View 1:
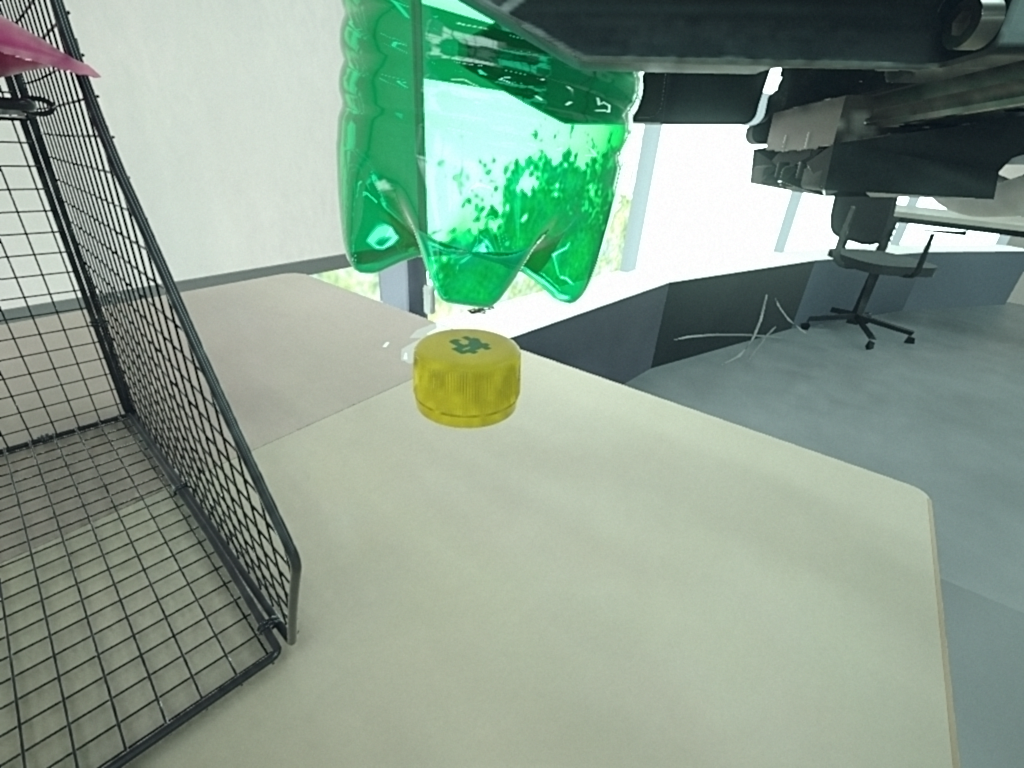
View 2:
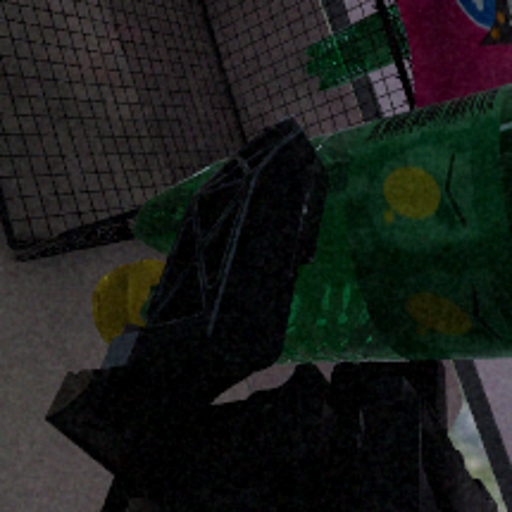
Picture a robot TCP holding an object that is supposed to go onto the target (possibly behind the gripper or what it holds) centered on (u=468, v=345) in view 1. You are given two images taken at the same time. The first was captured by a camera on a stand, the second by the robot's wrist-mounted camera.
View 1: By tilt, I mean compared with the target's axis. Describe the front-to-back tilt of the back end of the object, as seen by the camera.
Leaning away from the camera
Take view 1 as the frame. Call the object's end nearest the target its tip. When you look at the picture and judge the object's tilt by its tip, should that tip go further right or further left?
The tip should go further right.
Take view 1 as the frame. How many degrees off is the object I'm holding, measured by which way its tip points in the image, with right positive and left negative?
-6°
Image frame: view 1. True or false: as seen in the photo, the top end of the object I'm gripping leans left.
False
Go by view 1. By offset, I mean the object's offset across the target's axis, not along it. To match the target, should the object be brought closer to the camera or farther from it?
Farther
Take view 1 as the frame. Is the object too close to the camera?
Yes.
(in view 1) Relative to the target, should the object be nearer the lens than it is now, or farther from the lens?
Farther
